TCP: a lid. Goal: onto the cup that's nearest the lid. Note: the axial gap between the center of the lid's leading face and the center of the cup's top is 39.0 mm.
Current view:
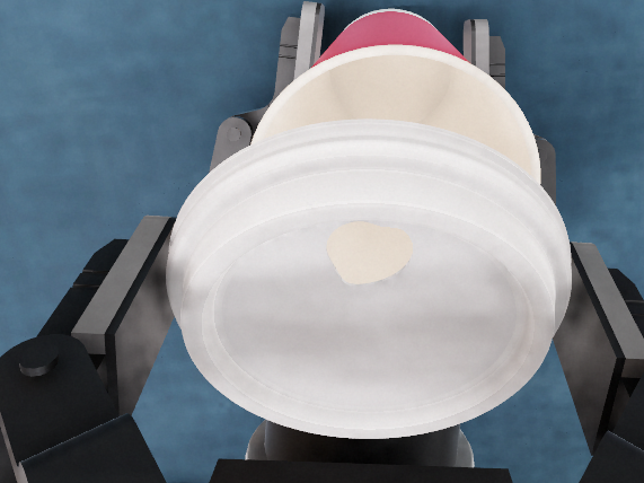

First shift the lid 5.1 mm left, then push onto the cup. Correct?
No. That move goes the wrong way. Swing the lid's back end 15° closer to the camera, pivoting on its leading end. Shift the lid 5.1 mm right. Then push it straight on.
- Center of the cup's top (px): [394, 189]
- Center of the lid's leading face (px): [372, 277]
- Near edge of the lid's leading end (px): [369, 118]
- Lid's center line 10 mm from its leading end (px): [370, 318]
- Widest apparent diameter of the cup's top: 298 px
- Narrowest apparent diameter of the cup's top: 267 px
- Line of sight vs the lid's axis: 50°
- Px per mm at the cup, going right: 3.7
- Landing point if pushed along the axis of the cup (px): [375, 190]
